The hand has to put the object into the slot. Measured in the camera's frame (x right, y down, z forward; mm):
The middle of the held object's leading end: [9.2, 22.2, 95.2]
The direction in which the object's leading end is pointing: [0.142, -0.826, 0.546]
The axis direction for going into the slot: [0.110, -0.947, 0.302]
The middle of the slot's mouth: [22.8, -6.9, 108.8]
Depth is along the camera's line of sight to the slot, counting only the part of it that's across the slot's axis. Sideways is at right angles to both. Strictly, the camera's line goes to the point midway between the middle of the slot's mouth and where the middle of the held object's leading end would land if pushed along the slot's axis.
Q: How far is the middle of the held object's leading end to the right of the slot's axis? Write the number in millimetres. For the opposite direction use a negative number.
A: -9

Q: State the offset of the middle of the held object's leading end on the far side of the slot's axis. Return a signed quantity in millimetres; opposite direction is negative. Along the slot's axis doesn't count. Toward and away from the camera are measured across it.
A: -5

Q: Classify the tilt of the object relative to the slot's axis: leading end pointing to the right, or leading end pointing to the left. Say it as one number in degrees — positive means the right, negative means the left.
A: 0

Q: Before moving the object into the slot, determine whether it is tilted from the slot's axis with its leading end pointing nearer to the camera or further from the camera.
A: further
